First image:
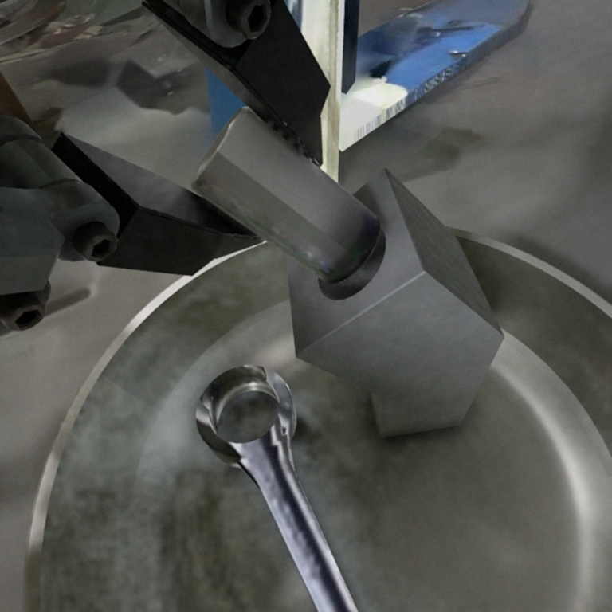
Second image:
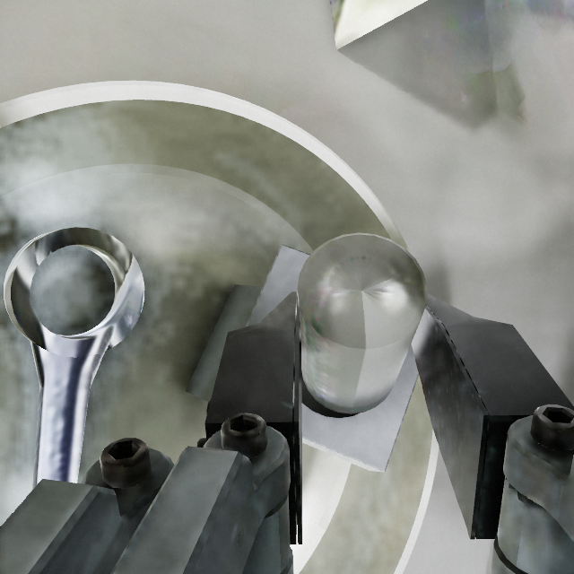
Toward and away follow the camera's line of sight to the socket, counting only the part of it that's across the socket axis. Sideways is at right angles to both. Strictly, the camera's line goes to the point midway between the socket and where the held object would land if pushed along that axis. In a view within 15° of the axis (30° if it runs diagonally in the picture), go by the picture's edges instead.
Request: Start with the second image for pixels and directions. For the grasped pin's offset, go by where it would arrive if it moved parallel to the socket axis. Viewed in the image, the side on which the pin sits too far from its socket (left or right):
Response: Right
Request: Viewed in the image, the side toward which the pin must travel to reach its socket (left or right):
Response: Left
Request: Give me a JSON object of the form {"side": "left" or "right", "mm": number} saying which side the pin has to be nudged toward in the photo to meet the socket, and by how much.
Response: {"side": "left", "mm": 3}
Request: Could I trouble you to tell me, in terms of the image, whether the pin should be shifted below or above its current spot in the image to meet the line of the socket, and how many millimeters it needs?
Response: Above, 1 mm
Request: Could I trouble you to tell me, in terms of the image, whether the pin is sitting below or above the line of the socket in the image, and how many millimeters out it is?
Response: Below, 1 mm
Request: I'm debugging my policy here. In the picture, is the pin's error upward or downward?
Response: Downward
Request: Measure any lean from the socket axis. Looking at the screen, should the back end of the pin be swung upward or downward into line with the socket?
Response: downward
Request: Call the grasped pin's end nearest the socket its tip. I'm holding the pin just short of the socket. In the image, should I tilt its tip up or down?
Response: Up
